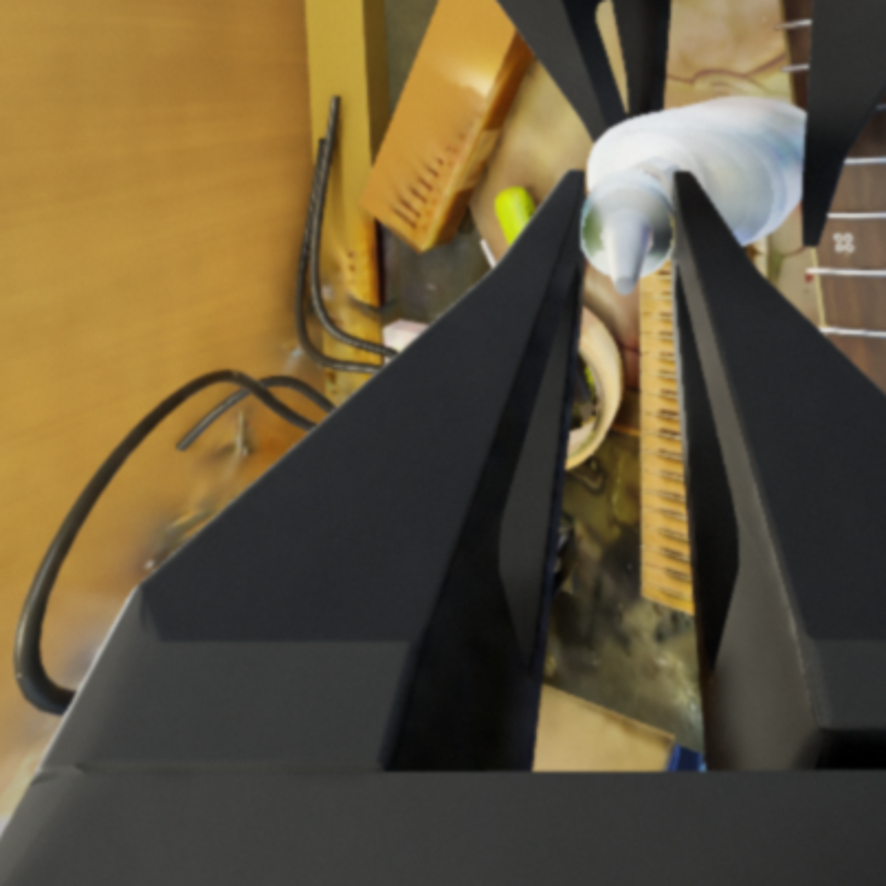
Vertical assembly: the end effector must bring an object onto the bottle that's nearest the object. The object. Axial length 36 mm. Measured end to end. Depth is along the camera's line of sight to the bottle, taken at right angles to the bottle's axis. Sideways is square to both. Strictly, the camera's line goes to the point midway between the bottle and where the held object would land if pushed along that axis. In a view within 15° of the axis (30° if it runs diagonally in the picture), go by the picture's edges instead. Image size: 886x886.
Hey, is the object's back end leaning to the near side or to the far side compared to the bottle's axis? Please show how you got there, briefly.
Leading end at [628, 215]
30 mm back along its center line: [625, 271]
If it were straight, that would be at [534, 263]
The difference has a component of 68.5 px to the near side
At about 6.31 px/mm, that's 68.5 / 6.31 = 10.9 mm
Its back end leans asin(10.9 / 30) = 21° that way, so its leading end points to the far side
Answer: near side

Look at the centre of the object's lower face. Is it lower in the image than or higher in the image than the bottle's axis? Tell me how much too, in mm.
lower, 2.1 mm

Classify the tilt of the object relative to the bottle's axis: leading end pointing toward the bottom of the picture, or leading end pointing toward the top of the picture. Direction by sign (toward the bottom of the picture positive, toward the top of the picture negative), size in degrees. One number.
-12

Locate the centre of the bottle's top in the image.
[643, 194]

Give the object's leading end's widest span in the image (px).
92 px

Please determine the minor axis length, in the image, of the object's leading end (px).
90 px

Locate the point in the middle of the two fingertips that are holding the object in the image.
[628, 196]

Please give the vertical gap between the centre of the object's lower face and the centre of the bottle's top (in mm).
6.0 mm

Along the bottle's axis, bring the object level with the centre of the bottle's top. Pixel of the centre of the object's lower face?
[642, 208]
